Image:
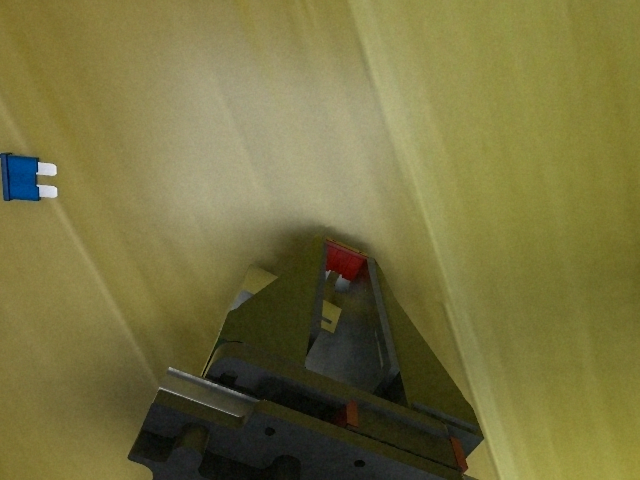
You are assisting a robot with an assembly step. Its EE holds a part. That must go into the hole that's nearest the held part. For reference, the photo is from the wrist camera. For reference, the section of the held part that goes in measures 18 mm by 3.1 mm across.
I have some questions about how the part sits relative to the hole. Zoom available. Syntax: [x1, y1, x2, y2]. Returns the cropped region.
[250, 230, 370, 350]
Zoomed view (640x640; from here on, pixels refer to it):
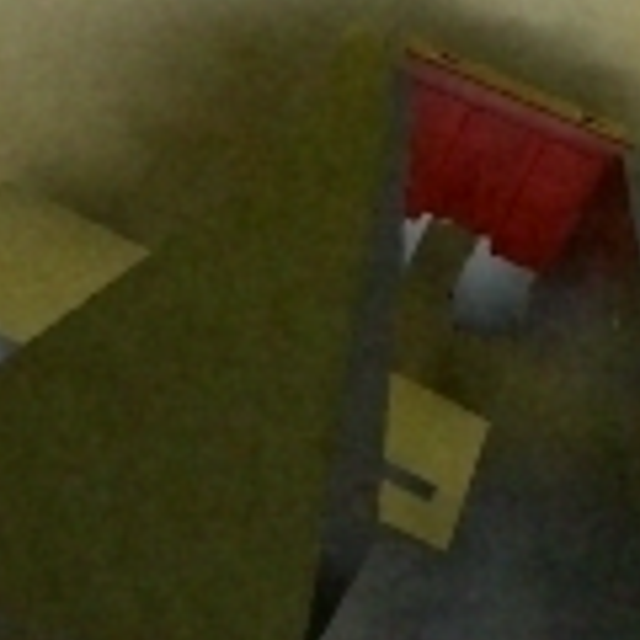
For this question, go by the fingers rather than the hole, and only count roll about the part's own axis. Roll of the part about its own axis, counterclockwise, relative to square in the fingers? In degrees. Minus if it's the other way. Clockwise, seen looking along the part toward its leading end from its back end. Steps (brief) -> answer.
Across its leading end, its midline runs from (331, 275) to (497, 345)
Square in the fingers, that would run from (331, 277) to (497, 343)
So it's rolled about 3° clockwise
Final answer: -3
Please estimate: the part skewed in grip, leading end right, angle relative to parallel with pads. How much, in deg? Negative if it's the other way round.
2
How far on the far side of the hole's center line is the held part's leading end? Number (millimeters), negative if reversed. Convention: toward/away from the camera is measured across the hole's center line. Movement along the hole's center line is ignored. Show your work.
Leading end at (414, 310), hole at (336, 445)
Gap along the axis ≈ 12.2 mm
Pushed straight in, it lands at (338, 437)
Its miss has a component of 7.7 px farther from the camera
Scale that way ≈ 4.58 px/mm
Offset = 7.7 / 4.58 = 1.7 mm
Final answer: 1.7
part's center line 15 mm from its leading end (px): (496, 141)
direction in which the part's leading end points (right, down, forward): [-0.41, 0.89, 0.22]
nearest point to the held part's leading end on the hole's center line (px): (413, 317)
